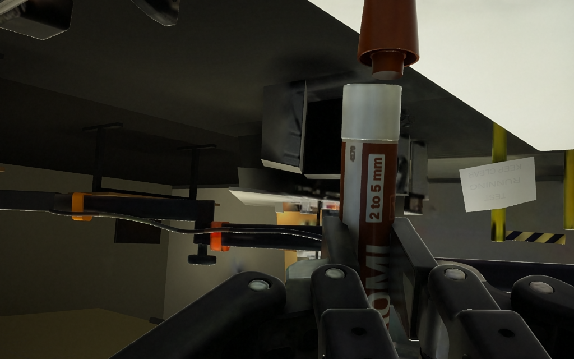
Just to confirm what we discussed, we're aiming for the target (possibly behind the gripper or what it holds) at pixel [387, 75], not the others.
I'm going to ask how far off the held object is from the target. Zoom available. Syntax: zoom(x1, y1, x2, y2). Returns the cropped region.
zoom(300, 60, 450, 210)
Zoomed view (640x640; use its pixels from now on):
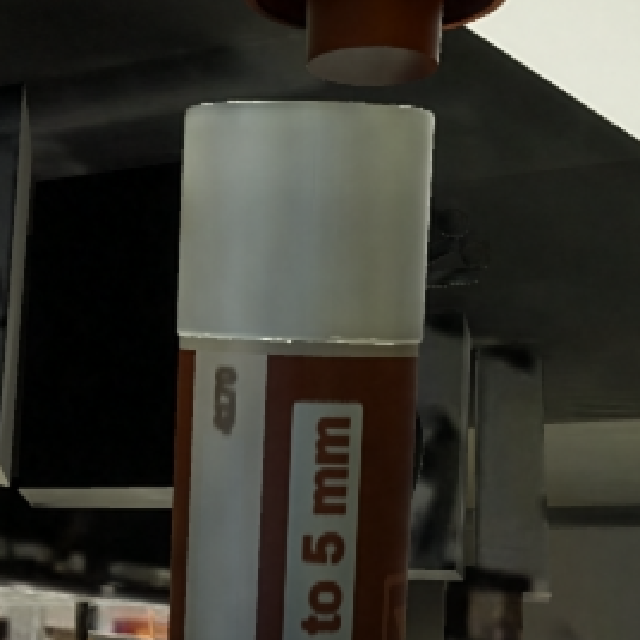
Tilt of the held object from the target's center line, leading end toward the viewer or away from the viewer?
Toward
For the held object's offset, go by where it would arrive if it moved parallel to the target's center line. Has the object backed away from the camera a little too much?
Yes
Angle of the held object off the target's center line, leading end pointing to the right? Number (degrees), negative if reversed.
0.8
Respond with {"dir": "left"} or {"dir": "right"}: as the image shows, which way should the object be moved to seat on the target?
{"dir": "right"}
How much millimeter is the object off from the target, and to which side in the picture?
4.4 mm to the left
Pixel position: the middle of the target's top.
(372, 66)
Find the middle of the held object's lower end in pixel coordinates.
(308, 110)
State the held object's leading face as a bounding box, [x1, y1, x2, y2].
[185, 99, 433, 119]
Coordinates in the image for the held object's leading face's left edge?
(185, 108)
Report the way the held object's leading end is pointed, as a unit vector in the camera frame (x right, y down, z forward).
[0.03, -0.99, -0.11]
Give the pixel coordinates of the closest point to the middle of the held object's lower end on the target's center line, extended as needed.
(371, 95)
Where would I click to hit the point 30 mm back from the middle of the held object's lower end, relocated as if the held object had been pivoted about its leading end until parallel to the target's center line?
(294, 522)
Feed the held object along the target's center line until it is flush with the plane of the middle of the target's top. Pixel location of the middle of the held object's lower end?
(309, 81)
